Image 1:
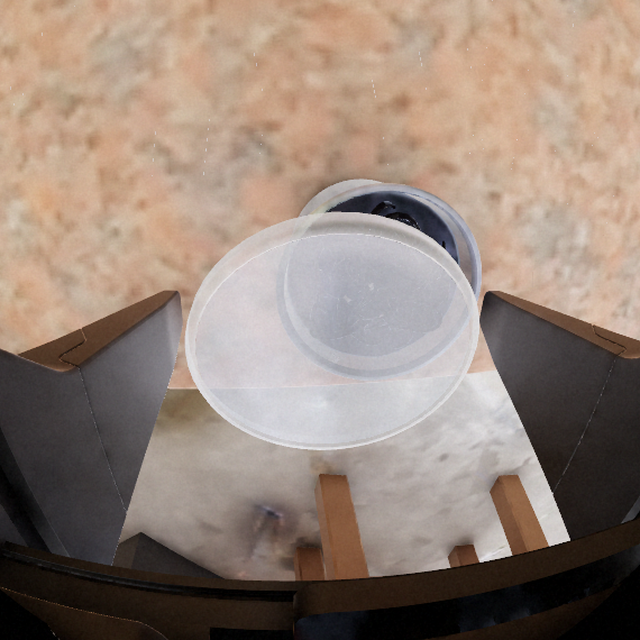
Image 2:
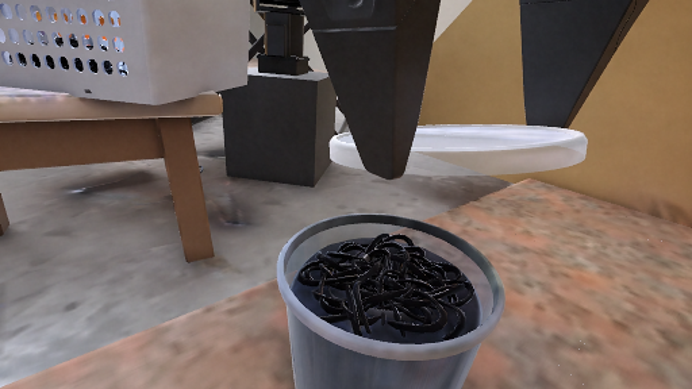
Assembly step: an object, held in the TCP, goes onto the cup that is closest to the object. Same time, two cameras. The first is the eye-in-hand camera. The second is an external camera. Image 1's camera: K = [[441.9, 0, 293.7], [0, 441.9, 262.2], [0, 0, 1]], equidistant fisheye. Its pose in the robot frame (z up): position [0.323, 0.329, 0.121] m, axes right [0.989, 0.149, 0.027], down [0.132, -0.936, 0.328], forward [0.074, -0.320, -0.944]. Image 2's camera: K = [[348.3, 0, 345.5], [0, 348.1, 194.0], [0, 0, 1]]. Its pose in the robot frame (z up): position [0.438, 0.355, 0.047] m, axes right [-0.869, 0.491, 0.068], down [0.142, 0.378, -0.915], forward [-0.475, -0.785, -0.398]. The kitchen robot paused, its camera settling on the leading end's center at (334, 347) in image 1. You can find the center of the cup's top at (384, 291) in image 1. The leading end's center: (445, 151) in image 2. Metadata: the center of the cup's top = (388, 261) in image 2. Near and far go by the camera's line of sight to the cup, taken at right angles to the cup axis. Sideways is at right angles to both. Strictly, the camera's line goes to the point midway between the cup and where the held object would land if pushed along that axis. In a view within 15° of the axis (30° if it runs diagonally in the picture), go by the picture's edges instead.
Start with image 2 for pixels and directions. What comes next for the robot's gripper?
Tilt the object's back end 8° right and 7° toward the camera, pivoting on its leading end. Move the object 13.4 mm left and 18.1 mm toward the camera. Then guide it straight on.
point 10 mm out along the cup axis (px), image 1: (390, 303)
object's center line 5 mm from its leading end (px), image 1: (335, 359)
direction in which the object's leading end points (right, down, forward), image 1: [-0.02, -0.50, 0.87]
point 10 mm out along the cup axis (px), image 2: (391, 237)
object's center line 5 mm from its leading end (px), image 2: (446, 137)
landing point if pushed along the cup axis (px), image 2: (428, 243)
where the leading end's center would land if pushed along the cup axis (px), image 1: (322, 293)
